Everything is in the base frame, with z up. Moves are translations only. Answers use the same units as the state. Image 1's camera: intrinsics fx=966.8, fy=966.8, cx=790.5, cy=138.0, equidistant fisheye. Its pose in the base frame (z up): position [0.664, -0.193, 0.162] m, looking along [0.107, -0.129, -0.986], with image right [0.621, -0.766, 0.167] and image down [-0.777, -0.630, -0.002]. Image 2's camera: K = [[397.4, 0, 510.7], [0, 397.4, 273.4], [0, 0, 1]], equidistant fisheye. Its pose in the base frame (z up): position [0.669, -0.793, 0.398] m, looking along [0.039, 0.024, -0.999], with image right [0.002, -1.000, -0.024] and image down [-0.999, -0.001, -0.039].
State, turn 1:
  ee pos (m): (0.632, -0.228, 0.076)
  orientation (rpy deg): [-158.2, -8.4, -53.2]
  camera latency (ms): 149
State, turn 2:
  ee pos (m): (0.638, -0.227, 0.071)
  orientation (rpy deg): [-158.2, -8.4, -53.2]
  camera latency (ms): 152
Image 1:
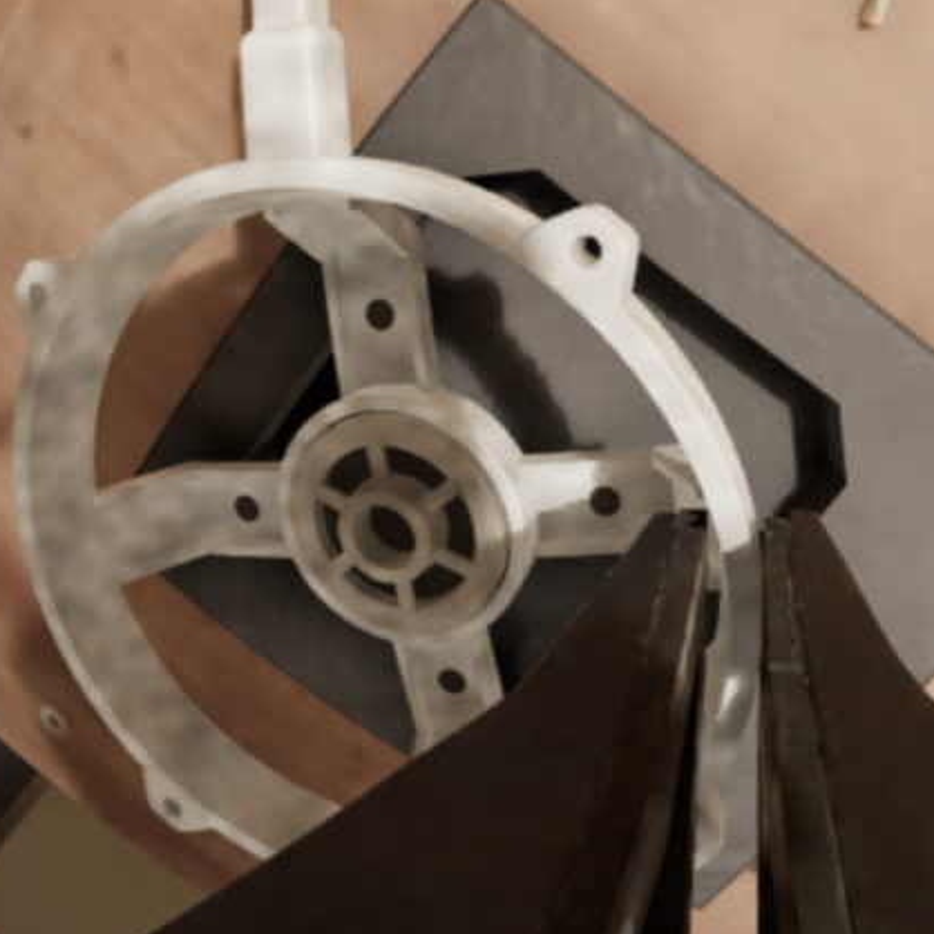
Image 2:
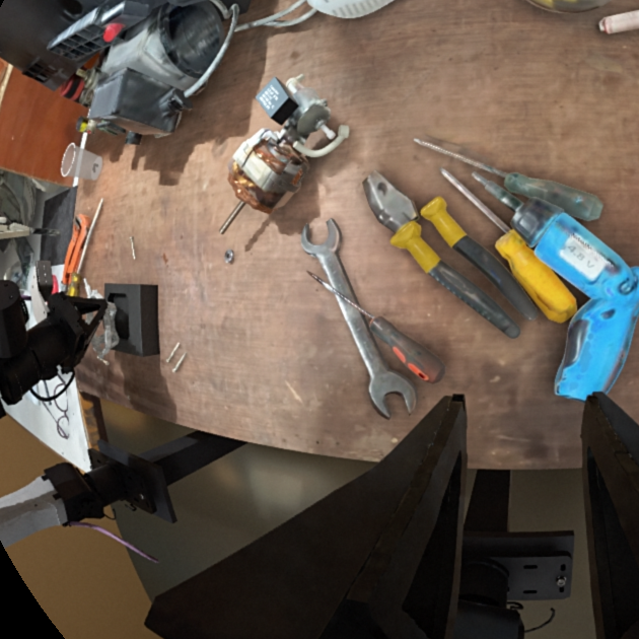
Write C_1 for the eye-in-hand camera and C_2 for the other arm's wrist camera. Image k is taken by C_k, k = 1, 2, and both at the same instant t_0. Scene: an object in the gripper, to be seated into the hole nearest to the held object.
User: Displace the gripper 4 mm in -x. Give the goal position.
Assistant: (0.634, -0.227, 0.071)
